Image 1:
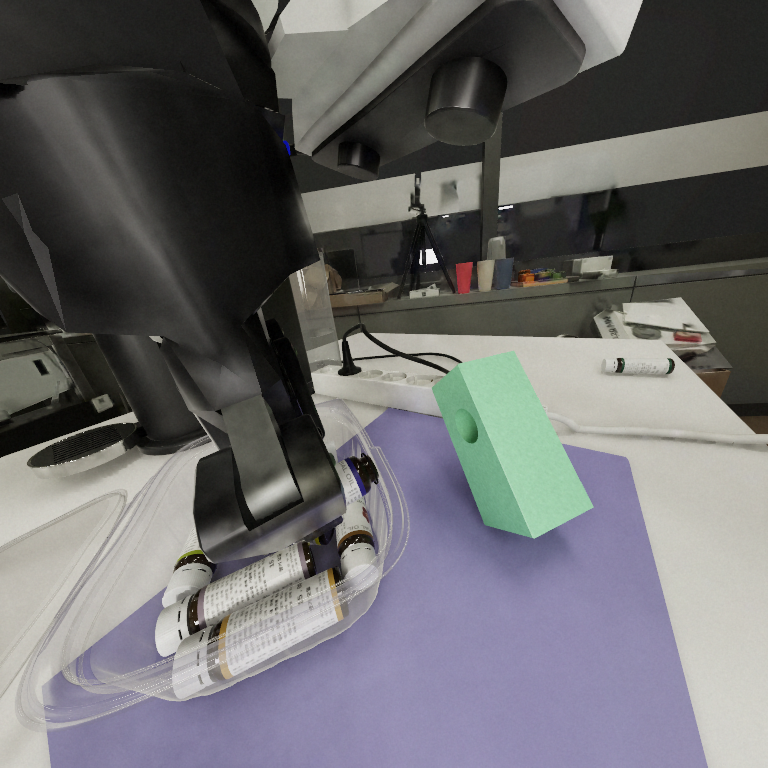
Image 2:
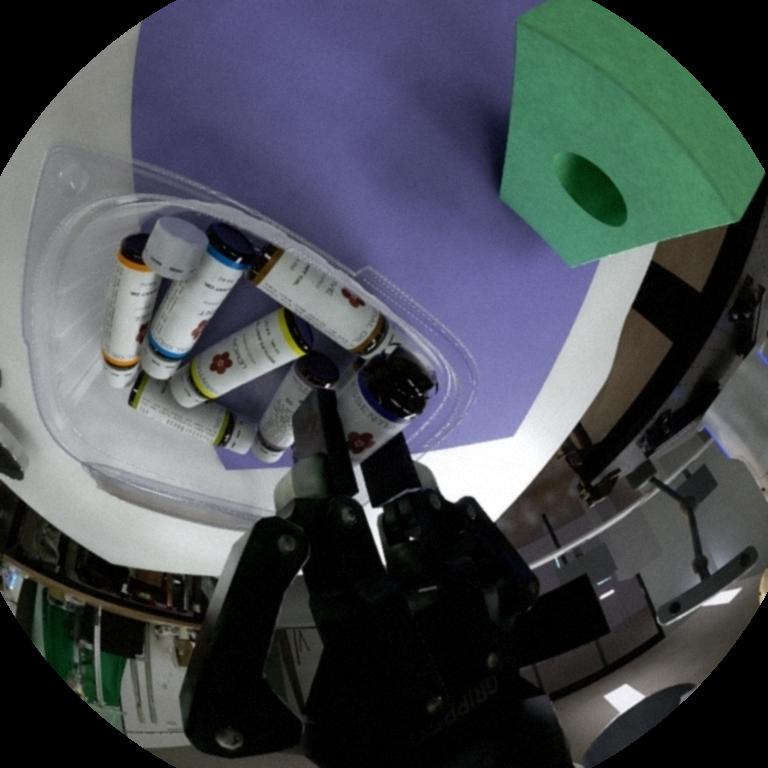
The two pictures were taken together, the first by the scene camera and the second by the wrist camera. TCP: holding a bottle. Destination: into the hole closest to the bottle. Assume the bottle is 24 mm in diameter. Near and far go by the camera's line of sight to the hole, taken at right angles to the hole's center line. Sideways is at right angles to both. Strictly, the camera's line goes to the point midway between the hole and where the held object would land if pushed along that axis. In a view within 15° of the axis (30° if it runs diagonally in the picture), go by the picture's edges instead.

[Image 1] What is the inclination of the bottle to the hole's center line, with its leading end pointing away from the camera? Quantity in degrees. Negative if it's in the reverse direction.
0
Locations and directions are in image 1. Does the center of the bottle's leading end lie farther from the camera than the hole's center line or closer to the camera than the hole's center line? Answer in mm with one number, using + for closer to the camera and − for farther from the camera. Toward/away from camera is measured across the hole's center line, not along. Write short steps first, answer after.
Image 1: leading end at (372, 466), hole at (465, 425)
Image 2: leading end at (416, 364), hole at (589, 190)
Let g be the gap along the axis, d the offset away from image 1's camera, and s the offset downward in image 1
s ≈ 5.8 mm
In image 1 it looks 60.8 mm out along the axis: 0.86 g + 0.52 d - 0.01 s = 60.8
In image 2 it looks 0.4 mm across the axis (down is positive): -1.0 d - 0.02 s = 0.4
Solving: g = 71.1 mm, d = -0.5 mm
So: 0.5
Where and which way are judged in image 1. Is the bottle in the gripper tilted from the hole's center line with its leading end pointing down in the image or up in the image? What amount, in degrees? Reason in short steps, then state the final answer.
Leading end at (372, 466)
20 mm back along its center line: (343, 483)
If it were straight, that would be at (341, 477)
The difference has a component of 6.6 px down in the image
At about 1.77 px/mm, that's 6.6 / 1.77 = 3.7 mm
Its back end leans asin(3.7 / 20) = 11° that way, so its leading end points up in the image
So: 11° up
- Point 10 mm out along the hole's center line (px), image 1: (453, 429)
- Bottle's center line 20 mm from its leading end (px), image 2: (378, 402)
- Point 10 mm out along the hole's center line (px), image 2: (568, 211)
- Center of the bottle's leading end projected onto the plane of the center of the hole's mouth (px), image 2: (584, 197)
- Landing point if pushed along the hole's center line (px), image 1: (469, 433)
